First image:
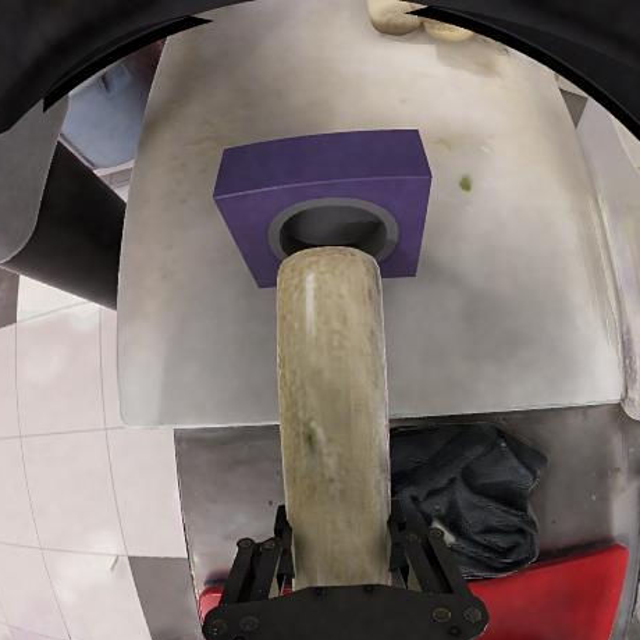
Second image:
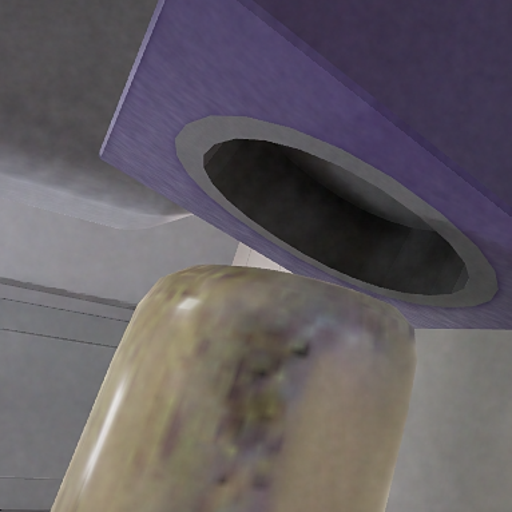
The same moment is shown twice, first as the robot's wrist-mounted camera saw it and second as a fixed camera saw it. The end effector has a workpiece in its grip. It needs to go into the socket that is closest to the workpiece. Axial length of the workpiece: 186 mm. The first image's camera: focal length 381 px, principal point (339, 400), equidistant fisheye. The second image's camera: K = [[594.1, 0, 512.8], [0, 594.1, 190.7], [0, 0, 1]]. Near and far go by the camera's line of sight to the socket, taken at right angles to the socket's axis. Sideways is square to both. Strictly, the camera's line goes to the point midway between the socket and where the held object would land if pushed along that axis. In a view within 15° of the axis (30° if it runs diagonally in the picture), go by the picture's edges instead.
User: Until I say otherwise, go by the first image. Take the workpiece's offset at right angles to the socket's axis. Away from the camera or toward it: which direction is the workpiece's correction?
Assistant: Toward the camera.
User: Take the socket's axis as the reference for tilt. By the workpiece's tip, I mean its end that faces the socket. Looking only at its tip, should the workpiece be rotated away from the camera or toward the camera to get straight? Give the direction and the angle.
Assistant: Away from the camera, 15.1°
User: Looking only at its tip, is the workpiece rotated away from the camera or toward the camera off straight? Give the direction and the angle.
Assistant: Toward the camera, 15.1°
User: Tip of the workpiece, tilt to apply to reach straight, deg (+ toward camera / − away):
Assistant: -15.1°
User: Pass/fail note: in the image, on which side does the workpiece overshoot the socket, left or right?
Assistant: Left
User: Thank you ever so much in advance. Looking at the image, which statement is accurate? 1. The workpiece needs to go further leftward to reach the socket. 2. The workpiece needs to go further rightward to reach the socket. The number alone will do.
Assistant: 2
